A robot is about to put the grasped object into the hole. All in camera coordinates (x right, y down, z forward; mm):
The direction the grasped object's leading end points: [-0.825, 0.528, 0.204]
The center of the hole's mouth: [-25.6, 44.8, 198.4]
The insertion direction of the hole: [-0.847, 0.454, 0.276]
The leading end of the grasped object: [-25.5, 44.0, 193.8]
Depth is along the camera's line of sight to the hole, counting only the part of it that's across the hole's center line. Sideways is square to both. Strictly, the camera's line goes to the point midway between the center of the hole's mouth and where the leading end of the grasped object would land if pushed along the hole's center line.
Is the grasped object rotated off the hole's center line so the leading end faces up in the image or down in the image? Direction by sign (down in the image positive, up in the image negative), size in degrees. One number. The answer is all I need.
5
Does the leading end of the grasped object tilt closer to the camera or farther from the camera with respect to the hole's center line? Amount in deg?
closer, 4°
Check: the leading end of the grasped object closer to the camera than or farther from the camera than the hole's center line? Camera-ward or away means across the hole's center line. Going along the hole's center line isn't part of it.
closer
